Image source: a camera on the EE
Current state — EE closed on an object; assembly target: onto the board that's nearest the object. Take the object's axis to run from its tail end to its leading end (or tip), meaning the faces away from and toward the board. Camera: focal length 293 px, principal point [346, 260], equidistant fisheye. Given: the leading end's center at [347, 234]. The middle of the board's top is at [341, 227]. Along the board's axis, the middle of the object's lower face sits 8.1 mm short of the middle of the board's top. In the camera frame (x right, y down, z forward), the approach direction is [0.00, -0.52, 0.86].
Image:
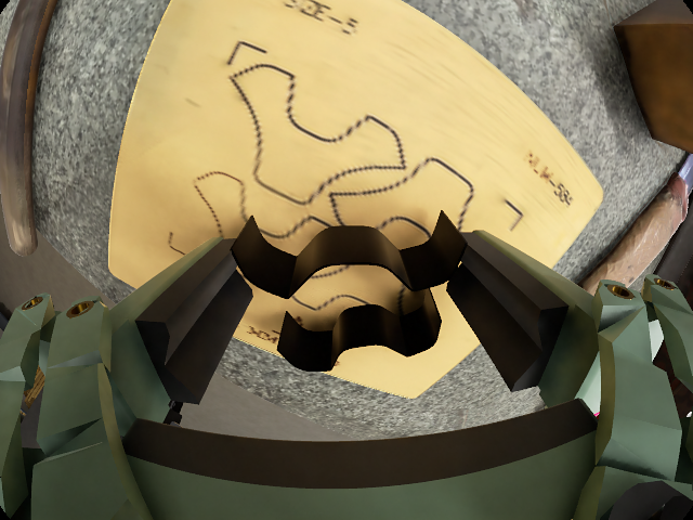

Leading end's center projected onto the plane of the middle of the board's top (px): [347, 224]
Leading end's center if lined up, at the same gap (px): [340, 236]
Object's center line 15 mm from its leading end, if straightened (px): [347, 255]
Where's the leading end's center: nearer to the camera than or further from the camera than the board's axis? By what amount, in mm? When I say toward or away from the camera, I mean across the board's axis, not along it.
1.1 mm nearer
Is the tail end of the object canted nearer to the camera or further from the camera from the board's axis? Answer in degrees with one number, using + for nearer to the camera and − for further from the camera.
-1
